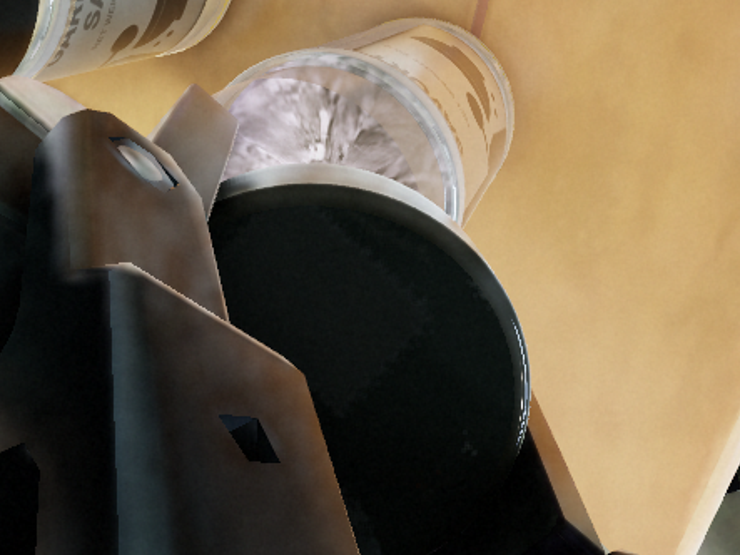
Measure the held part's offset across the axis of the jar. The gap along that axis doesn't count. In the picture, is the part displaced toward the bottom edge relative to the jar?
Yes
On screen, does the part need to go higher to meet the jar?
Yes
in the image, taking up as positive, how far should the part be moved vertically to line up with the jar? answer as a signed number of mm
+7.7 mm
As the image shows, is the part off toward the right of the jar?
Yes
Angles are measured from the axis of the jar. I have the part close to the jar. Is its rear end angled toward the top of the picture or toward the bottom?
Top
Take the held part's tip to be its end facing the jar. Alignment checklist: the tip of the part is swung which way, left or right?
left
